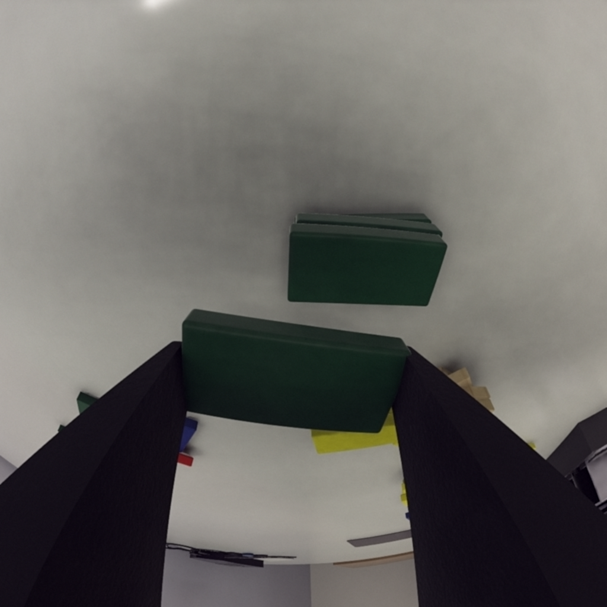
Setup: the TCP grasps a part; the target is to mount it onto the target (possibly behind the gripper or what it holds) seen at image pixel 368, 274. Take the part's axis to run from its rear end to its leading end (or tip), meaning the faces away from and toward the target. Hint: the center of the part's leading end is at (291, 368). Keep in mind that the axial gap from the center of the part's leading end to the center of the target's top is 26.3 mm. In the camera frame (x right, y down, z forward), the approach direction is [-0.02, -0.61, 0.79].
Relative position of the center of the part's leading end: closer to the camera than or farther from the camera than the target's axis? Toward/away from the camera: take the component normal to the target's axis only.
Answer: farther
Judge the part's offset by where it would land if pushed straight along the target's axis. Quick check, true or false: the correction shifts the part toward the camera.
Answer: True
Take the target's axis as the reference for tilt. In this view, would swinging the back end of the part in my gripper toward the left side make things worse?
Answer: No
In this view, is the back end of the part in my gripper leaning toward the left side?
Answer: No
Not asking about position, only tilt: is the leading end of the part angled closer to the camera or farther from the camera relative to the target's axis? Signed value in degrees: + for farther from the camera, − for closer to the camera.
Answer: 15
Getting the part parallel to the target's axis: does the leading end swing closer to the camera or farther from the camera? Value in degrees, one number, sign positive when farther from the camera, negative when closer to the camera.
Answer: -15
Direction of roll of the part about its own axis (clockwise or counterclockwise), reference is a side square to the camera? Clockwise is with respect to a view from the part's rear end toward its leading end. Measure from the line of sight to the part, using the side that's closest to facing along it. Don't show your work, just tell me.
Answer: clockwise
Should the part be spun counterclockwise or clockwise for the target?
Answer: Counterclockwise
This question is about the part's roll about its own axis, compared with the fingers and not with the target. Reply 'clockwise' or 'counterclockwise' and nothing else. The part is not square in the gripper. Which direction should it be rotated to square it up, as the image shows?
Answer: counterclockwise
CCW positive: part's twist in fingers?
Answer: -7°
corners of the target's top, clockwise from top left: (288, 232), (450, 244), (428, 308), (286, 304)
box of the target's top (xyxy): [286, 232, 450, 308]
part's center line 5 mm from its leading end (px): (291, 383)
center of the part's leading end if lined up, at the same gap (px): (392, 345)
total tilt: 16°
